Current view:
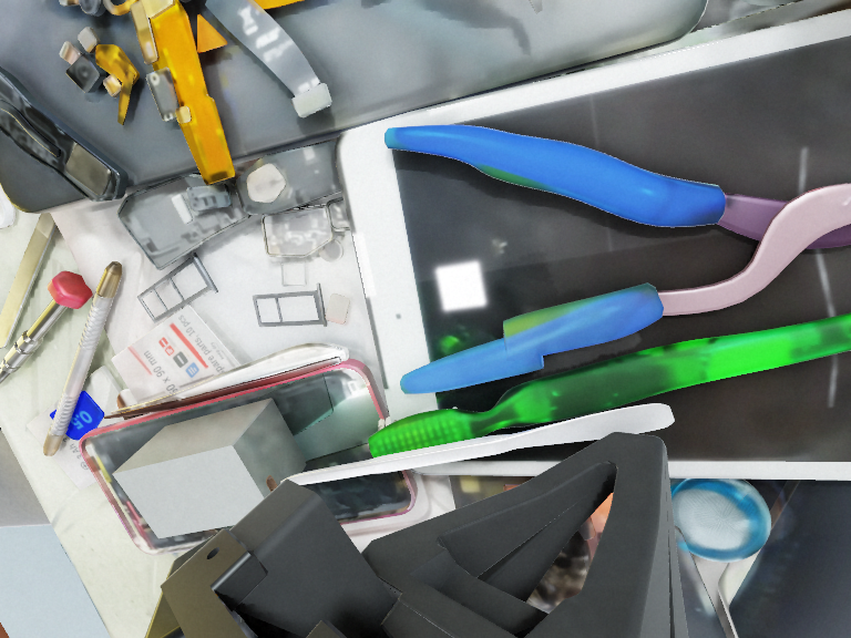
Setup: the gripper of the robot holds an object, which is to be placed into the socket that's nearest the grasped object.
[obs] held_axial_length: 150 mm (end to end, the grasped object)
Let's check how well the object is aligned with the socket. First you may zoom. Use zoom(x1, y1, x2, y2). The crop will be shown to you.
zoom(260, 410, 380, 530)
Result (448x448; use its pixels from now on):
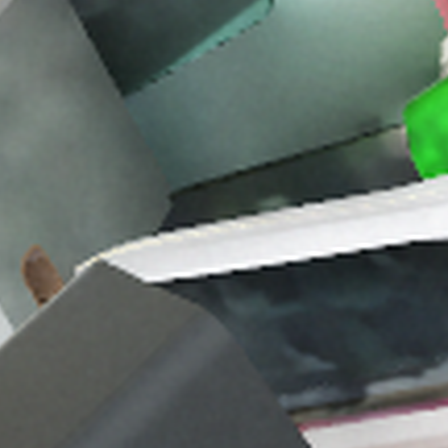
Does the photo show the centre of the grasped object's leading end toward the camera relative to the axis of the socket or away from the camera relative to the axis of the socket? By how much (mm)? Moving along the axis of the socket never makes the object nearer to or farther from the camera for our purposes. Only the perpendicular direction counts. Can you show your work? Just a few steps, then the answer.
Leading end at (75, 273), socket at (44, 282)
Gap along the axis ≈ 2.1 mm
Pushed straight in, it lands at (59, 276)
Its miss has a component of 16.2 px away from the camera
Scale that way ≈ 5.86 px/mm
Offset = 16.2 / 5.86 = 2.8 mm
Answer: away, 2.8 mm
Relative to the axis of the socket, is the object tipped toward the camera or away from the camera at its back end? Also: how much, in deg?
toward, 11°
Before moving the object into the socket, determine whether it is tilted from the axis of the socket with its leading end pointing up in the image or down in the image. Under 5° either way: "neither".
neither
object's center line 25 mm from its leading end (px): (244, 242)
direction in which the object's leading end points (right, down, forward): [-0.84, 0.28, 0.46]
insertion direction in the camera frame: [-0.92, 0.27, 0.29]
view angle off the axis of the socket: 52°
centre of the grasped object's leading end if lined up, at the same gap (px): (60, 279)
